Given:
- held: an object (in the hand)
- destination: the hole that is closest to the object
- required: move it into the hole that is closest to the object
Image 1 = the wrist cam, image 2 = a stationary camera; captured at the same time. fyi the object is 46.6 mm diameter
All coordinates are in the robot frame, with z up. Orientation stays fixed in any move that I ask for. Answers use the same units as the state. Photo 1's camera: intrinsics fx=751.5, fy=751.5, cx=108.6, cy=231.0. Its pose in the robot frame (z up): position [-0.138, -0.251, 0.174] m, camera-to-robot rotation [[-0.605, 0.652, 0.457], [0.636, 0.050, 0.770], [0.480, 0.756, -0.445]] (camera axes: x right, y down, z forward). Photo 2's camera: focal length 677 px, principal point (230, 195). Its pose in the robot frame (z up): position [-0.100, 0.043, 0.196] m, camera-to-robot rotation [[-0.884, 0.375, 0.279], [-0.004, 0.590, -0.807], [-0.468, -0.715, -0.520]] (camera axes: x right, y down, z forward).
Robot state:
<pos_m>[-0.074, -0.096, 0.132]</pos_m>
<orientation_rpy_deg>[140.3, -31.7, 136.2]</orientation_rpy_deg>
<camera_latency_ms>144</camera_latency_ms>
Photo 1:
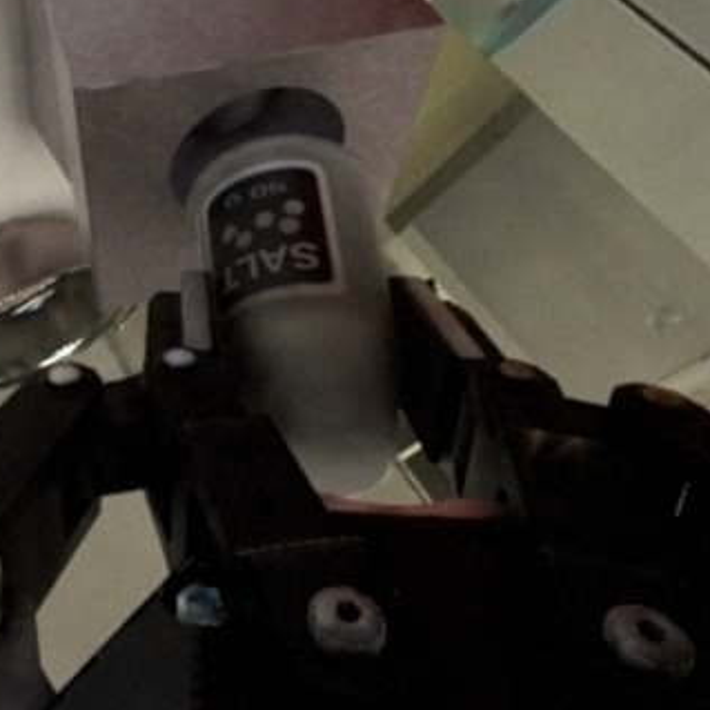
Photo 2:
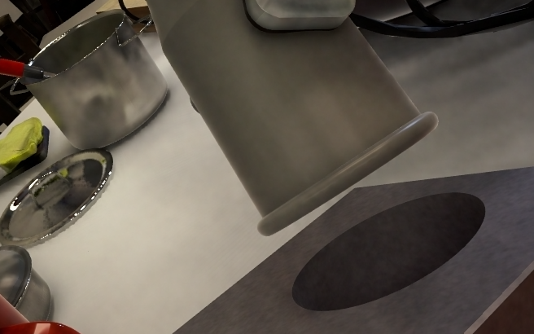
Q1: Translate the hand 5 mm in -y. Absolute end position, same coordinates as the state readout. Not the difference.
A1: [-0.074, -0.101, 0.132]
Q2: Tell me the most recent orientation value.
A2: [140.3, -31.7, 136.2]
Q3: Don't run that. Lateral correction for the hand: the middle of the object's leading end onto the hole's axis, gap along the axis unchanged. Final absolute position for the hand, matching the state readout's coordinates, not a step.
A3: [-0.074, -0.096, 0.132]
